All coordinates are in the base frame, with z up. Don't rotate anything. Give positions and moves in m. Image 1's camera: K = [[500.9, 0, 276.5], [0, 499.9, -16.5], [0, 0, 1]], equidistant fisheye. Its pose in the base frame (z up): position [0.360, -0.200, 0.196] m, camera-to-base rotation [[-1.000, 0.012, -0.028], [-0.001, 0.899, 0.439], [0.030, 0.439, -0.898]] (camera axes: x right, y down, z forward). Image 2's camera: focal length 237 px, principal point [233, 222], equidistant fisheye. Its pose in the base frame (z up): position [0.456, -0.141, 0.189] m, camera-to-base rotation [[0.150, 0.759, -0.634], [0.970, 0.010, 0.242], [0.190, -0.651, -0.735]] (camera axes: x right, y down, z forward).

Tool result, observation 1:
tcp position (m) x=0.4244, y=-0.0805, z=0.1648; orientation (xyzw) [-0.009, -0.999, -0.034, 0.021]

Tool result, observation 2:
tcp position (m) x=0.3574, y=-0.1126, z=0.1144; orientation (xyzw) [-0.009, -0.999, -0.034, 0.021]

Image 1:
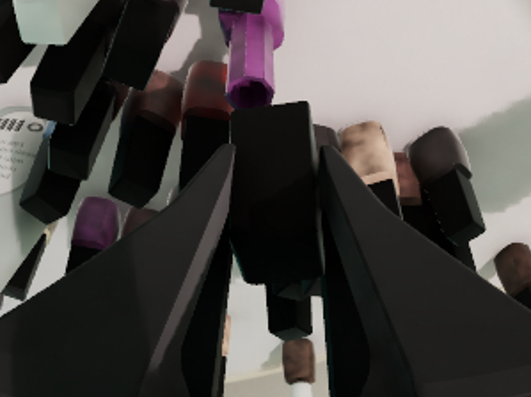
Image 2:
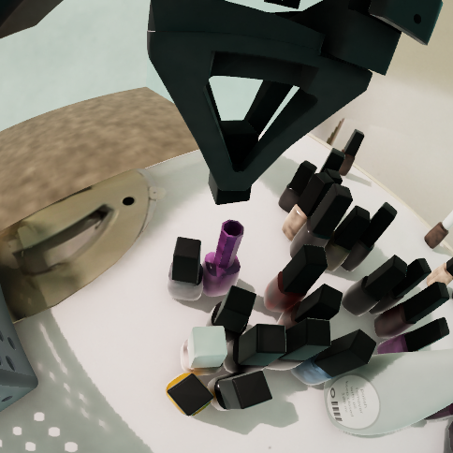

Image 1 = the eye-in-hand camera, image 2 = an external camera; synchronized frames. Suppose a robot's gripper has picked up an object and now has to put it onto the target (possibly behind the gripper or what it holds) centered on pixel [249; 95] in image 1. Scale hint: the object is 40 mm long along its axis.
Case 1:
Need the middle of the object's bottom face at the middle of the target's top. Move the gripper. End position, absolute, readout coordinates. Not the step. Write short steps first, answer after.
Now at x=0.3574, y=-0.1126, z=0.1144
Move by x=0.0070, y=0.0064, z=-0.0248
x: 0.3574 + 0.0070 = 0.3644
y: -0.1126 + 0.0064 = -0.1062
z: 0.1144 - 0.0248 = 0.0896
Answer: x=0.3644, y=-0.1062, z=0.0896
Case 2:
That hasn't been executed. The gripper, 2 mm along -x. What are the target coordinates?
x=0.3554, y=-0.1126, z=0.1144
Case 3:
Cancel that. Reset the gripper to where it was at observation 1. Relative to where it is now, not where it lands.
x=0.0670, y=0.0321, z=0.0504
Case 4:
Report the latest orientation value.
[-0.009, -0.999, -0.034, 0.021]
